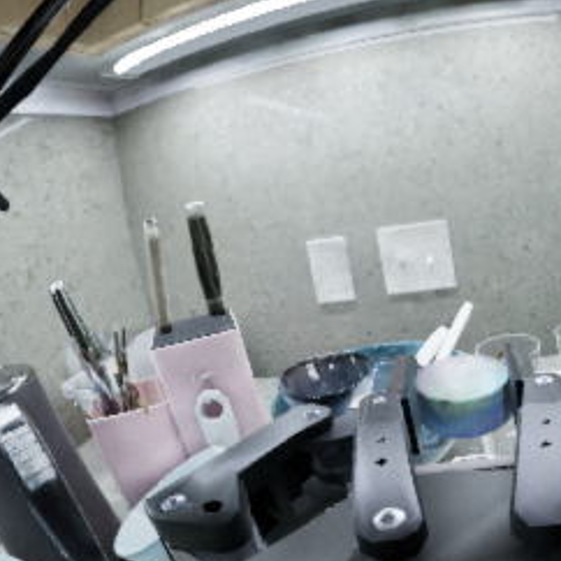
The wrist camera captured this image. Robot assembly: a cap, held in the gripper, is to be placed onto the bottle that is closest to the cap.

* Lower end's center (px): (466, 410)
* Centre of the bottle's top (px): (474, 477)
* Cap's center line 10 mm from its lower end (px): (463, 387)
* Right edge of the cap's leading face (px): (513, 404)
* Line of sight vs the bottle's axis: 49.7 deg
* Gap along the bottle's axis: 19.2 mm
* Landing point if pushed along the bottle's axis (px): (472, 452)
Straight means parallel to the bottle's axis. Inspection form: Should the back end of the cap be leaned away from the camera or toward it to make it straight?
The back end should be leaned 3.1° away from the camera.
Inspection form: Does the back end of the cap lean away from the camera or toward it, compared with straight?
The back end leans 3.1° toward the camera.
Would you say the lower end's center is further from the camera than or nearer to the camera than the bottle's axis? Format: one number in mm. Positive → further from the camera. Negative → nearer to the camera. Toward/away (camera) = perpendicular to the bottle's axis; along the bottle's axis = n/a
15.2
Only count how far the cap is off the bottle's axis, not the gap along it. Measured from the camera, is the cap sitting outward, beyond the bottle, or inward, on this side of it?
Outward
